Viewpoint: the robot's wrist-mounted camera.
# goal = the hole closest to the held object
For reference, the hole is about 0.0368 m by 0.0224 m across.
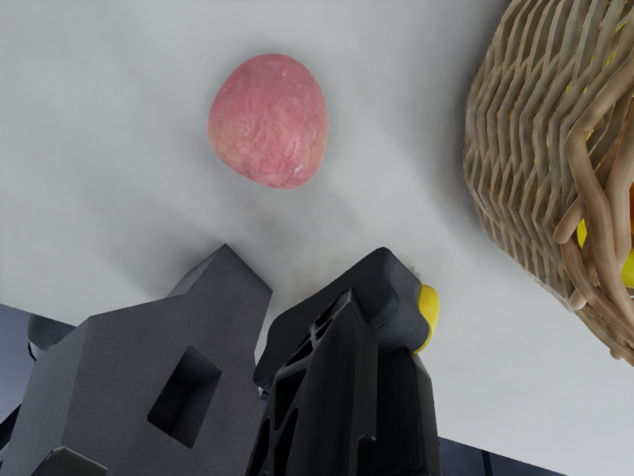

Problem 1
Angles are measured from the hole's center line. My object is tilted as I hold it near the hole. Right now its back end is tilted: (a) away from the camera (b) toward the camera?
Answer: b
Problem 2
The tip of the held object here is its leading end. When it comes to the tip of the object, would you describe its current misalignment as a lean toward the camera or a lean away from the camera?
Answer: Away
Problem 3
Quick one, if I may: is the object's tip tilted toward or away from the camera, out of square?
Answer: Away
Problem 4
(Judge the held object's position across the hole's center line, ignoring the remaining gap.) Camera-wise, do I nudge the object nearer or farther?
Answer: nearer
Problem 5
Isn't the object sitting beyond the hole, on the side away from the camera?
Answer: Yes
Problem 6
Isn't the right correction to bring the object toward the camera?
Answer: Yes
